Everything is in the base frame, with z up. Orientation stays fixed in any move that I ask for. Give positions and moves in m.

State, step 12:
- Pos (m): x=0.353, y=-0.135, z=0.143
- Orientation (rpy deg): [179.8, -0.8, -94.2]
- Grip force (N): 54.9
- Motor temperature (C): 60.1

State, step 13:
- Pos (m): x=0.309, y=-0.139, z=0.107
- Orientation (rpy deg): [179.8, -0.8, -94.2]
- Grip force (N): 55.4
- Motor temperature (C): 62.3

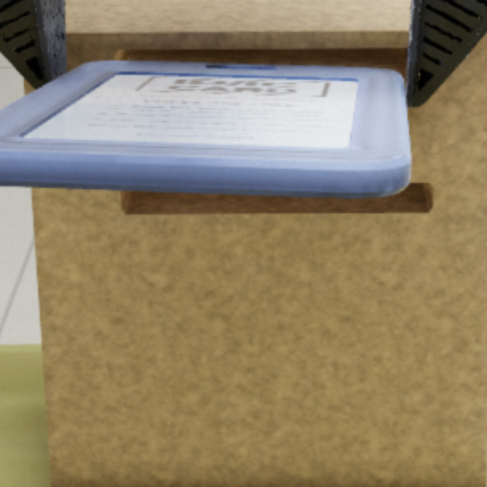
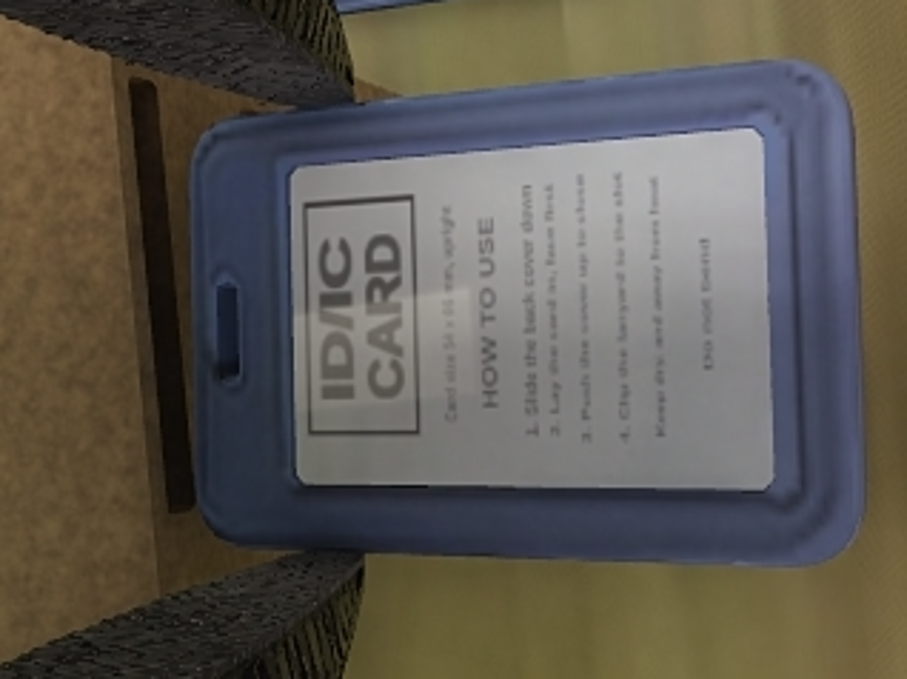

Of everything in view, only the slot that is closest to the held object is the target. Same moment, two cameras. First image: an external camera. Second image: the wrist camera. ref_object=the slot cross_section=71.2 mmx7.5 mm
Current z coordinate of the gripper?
0.107 m

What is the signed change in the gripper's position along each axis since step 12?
x=-0.044, y=-0.004, z=-0.036
